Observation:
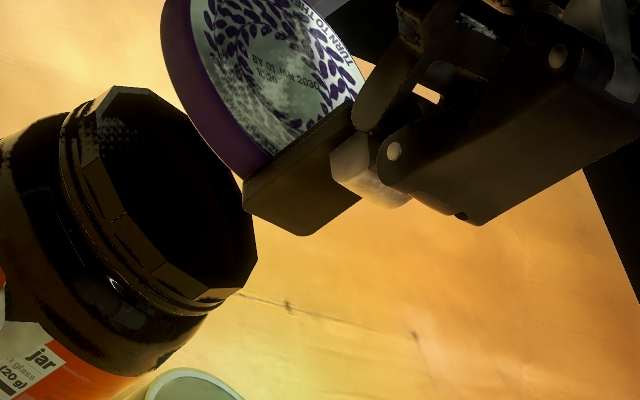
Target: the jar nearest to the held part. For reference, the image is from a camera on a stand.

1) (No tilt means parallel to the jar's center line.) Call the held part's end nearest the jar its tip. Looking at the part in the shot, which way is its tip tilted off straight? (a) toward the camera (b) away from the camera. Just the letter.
b
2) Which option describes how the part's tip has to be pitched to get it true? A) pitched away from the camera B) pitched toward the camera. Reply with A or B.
B
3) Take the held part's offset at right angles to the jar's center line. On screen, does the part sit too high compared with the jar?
Yes
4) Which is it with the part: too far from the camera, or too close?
Too close to the camera, 7.4 mm.
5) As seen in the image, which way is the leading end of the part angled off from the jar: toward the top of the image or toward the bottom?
bottom
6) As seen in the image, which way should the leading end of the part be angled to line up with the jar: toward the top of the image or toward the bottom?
top
